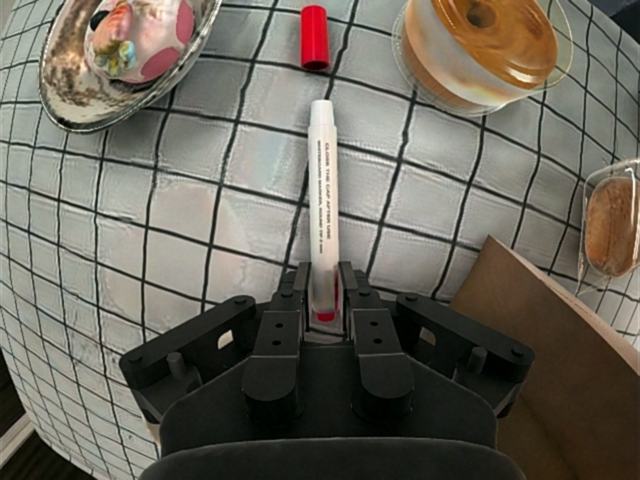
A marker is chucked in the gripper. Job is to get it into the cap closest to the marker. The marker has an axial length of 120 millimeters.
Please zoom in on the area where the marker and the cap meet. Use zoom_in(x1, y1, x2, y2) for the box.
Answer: zoom_in(260, 0, 440, 180)
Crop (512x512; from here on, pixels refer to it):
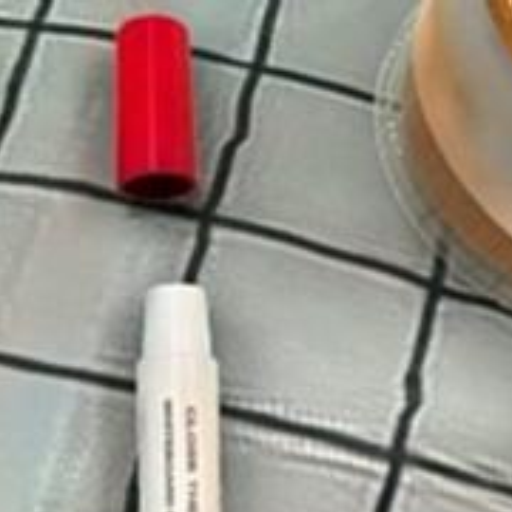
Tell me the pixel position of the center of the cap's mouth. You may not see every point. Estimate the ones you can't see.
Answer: [157, 187]
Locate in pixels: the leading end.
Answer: [175, 291]
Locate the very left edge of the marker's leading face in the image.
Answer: [145, 292]
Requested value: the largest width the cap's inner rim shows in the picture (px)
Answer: 70 px
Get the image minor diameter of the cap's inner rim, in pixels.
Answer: 25 px
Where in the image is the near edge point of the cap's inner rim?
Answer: [156, 174]
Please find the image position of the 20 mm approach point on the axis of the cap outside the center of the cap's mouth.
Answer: [160, 282]
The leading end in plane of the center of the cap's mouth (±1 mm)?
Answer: No
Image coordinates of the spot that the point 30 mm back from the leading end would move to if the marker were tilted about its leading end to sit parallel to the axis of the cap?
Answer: [180, 447]
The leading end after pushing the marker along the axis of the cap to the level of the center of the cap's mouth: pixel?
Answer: [171, 186]
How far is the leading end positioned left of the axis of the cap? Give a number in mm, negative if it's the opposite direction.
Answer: -2.7
